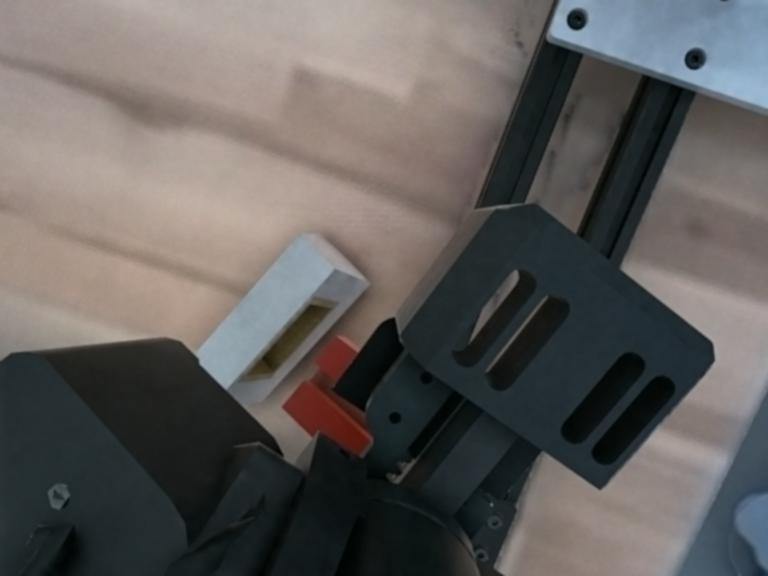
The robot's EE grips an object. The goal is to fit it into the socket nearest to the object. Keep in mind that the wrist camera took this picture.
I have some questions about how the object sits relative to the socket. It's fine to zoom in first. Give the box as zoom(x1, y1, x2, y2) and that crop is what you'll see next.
zoom(170, 240, 400, 470)
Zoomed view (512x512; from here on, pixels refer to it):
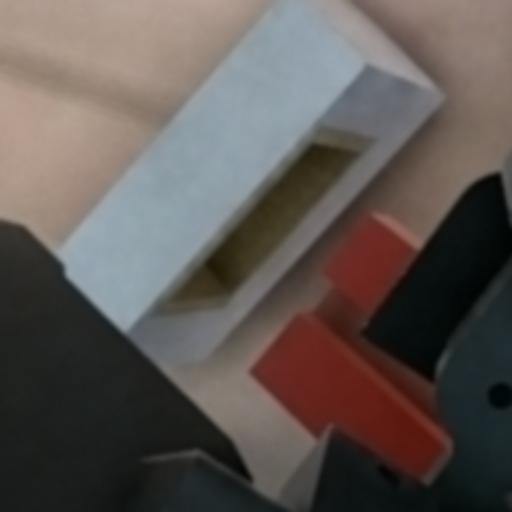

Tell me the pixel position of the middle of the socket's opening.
(268, 224)

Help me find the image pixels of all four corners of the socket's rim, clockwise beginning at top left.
(312, 142), (361, 152), (230, 296), (167, 302)

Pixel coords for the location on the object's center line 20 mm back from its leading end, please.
(392, 351)

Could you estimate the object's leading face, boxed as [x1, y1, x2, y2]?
[243, 210, 390, 368]

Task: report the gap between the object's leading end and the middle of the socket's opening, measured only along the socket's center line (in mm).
18.4

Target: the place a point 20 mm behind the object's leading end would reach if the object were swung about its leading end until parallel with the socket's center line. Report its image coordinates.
(381, 361)

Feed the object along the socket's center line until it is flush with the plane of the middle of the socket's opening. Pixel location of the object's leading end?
(267, 225)

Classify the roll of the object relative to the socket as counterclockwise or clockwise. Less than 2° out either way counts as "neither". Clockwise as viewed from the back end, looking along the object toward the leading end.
clockwise

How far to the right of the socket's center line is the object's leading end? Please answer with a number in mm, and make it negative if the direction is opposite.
-0.2

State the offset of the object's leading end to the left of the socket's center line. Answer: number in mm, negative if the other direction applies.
+0.2

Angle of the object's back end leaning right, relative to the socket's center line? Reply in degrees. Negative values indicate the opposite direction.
+8.4

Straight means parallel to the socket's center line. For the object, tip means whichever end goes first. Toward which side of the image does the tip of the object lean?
Left

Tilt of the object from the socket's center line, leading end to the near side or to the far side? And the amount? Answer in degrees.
3.0° to the near side

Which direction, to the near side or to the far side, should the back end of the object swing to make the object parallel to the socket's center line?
near side

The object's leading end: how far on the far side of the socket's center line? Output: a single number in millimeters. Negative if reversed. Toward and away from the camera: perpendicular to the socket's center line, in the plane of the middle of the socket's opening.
+0.3
